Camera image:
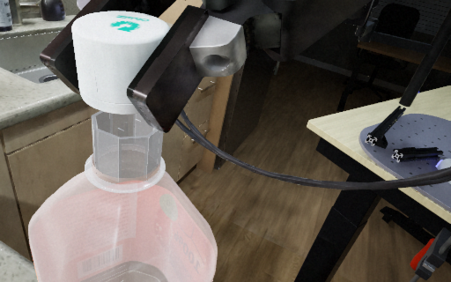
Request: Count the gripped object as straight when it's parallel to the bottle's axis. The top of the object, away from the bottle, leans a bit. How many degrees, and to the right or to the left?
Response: 5.7° to the left

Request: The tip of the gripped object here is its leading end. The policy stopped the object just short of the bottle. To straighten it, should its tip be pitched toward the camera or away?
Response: Its tip should be pitched toward the camera.

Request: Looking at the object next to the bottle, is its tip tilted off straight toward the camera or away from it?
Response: Its tip is tilted off away from the camera.

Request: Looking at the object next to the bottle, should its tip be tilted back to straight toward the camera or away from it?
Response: Its tip should be tilted back toward the camera.
